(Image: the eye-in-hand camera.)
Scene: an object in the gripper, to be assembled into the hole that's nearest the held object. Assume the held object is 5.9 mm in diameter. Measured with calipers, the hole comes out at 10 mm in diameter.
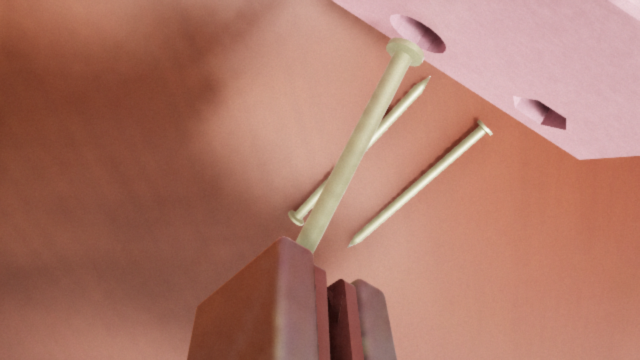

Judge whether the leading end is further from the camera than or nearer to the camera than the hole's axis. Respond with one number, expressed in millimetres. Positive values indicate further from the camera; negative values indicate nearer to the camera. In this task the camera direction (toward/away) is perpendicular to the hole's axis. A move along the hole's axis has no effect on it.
-2

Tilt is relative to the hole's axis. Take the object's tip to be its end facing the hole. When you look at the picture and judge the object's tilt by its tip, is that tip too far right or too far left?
The tip is too far left.

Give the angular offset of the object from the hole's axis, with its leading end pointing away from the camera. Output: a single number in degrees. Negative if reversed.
10.0

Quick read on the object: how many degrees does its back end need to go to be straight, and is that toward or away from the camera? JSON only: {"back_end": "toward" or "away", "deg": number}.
{"back_end": "away", "deg": 10.0}

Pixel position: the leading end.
(406, 49)

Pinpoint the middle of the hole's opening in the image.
(417, 34)

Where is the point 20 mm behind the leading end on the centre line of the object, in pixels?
(347, 163)

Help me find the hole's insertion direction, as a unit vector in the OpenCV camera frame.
[0.53, -0.85, 0.02]

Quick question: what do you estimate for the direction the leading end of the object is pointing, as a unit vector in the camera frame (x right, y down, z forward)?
[0.46, -0.87, 0.20]

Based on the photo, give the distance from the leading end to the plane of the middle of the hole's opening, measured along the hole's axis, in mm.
4

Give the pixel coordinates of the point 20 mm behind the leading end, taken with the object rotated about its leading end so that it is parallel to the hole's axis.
(336, 161)

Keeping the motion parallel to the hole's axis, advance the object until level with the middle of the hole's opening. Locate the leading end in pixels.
(418, 30)
